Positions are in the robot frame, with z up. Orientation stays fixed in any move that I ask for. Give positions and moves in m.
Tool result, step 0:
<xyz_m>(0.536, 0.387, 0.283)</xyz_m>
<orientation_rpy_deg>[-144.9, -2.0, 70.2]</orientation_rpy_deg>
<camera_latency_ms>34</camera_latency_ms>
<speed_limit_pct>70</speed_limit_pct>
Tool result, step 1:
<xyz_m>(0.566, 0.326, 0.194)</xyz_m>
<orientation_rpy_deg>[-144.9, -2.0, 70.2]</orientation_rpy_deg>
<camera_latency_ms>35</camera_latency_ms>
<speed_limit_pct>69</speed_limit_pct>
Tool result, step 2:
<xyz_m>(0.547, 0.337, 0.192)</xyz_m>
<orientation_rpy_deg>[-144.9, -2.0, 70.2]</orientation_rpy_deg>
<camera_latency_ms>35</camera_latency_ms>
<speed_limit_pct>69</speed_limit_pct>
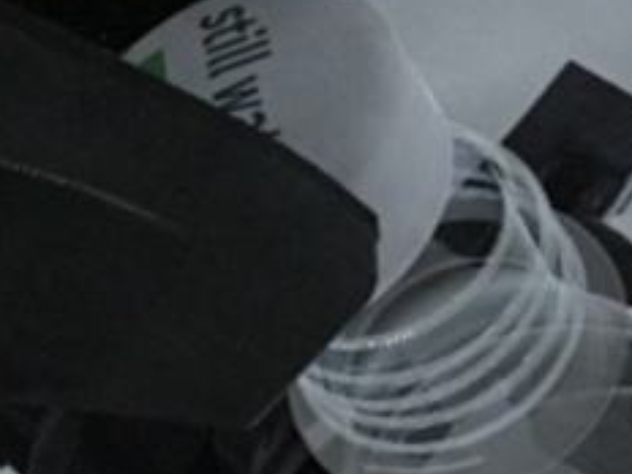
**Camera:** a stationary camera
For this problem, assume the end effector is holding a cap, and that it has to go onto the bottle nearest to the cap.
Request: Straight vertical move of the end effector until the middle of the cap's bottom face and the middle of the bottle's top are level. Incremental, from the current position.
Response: (0.000, 0.000, -0.004)

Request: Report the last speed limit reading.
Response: 69%

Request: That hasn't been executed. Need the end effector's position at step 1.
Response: (0.566, 0.326, 0.194)
